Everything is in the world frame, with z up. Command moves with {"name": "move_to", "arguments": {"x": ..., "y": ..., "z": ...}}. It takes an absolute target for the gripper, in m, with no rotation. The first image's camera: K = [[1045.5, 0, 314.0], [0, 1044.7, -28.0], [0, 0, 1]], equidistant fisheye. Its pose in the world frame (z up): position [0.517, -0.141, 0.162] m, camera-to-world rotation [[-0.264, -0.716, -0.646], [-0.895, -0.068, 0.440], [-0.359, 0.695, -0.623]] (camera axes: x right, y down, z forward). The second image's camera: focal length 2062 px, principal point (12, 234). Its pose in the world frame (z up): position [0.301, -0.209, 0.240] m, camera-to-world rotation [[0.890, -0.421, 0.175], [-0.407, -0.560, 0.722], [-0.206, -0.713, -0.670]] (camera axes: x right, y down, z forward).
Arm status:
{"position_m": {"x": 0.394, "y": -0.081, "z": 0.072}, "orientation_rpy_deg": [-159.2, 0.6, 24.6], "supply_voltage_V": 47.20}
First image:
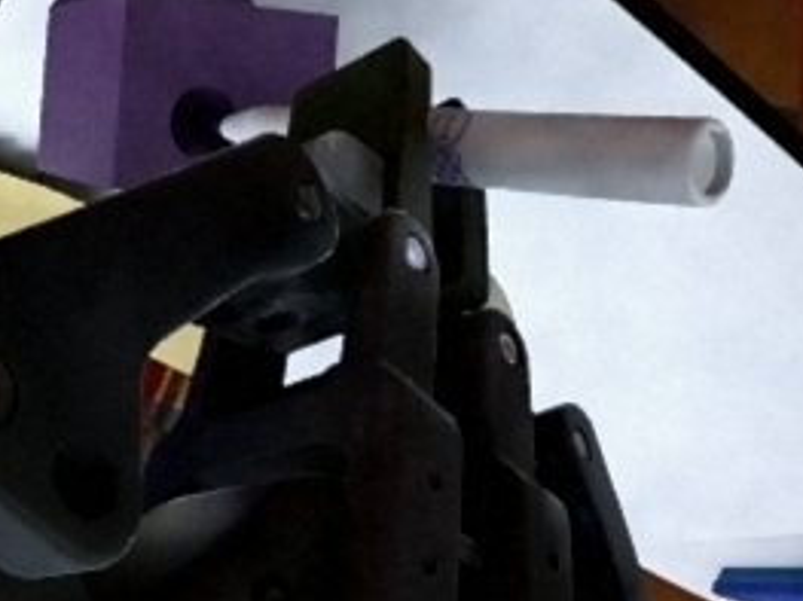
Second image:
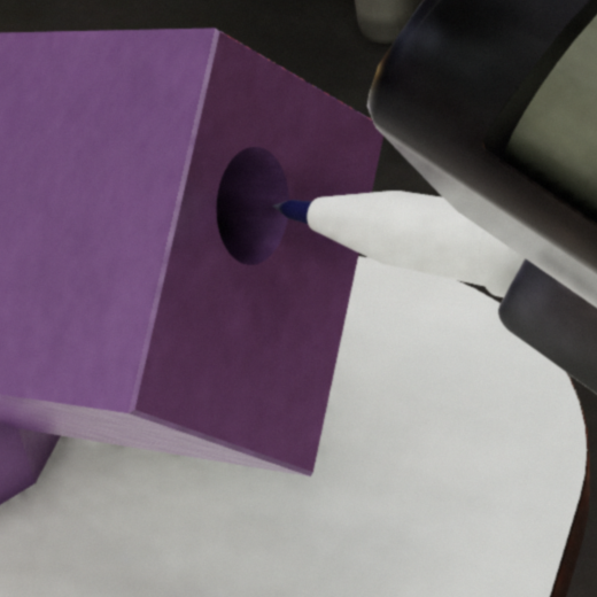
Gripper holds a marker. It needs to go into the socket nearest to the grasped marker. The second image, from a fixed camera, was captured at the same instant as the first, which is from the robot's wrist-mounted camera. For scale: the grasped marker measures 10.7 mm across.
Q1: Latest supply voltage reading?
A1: 47.20 V

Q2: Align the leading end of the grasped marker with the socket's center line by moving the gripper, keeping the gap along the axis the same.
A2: {"name": "move_to", "arguments": {"x": 0.394, "y": -0.081, "z": 0.072}}
